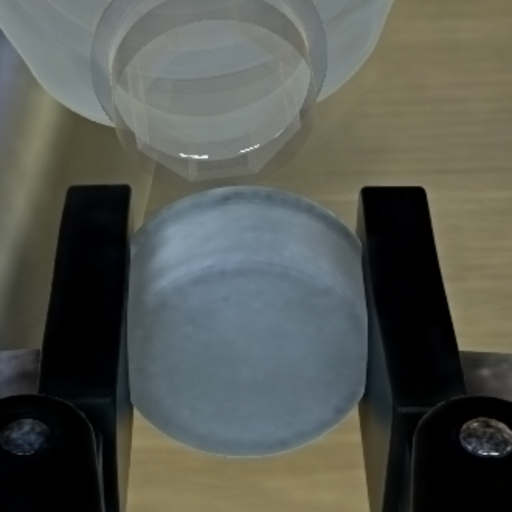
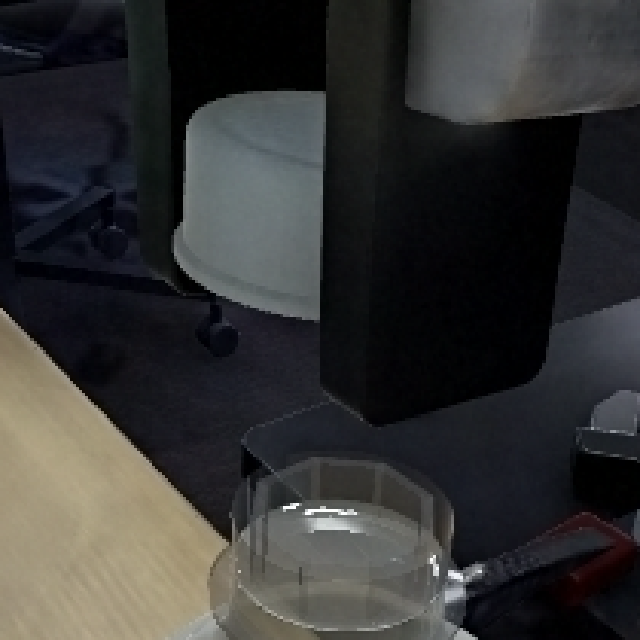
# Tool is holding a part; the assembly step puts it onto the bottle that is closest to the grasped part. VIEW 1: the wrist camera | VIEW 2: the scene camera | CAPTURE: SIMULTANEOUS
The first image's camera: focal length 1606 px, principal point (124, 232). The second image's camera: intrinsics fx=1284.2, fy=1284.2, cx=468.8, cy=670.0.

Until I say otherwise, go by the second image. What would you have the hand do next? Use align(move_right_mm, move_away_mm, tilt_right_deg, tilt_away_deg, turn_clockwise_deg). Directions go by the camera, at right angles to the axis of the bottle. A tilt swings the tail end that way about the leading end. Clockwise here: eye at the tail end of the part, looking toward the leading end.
align(3.0, 3.3, -1, -5, 0)
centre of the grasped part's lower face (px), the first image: (242, 297)
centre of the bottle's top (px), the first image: (215, 110)
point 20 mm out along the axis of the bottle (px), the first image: (227, 206)
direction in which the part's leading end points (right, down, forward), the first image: [0.04, -0.55, 0.84]
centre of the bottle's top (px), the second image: (344, 509)
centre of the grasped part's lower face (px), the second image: (328, 262)
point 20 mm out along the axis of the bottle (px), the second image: (354, 350)
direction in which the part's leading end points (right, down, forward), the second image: [-0.13, 0.79, 0.60]
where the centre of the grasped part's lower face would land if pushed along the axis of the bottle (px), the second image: (316, 525)
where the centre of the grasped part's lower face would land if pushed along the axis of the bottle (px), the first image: (221, 139)

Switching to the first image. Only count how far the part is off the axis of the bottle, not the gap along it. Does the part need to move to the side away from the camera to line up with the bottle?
No

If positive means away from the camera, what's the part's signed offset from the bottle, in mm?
+4.4 mm
